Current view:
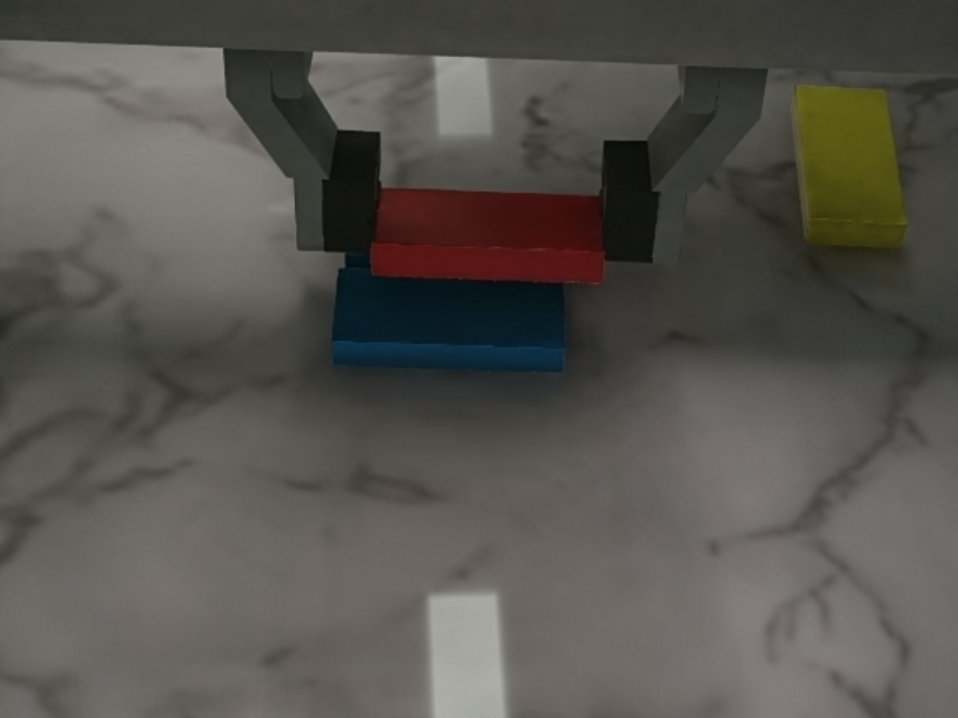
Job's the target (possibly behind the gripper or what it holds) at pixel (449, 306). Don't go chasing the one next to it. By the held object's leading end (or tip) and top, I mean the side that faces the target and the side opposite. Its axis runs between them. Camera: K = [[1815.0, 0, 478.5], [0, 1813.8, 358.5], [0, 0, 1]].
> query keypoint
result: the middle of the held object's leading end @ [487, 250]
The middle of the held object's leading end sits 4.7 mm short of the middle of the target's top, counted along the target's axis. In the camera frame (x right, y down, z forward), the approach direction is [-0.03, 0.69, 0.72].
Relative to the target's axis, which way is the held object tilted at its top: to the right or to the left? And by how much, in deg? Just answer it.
0.0 degrees

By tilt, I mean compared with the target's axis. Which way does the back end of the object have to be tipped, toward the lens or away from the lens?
Toward the lens

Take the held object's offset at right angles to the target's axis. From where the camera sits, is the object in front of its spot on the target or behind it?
behind

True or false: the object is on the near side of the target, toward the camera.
False

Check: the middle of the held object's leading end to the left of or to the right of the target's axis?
Right

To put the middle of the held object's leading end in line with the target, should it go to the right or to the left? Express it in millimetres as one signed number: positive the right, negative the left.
-6.8
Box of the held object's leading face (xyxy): [370, 218, 603, 284]
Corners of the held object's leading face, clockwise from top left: [377, 218], [600, 226], [603, 284], [370, 275]
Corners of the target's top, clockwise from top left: [337, 265], [564, 272], [566, 348], [329, 341]
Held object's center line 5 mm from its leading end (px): [488, 228]
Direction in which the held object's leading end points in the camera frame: [-0.03, 0.79, 0.61]
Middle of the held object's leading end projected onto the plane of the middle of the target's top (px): [487, 268]
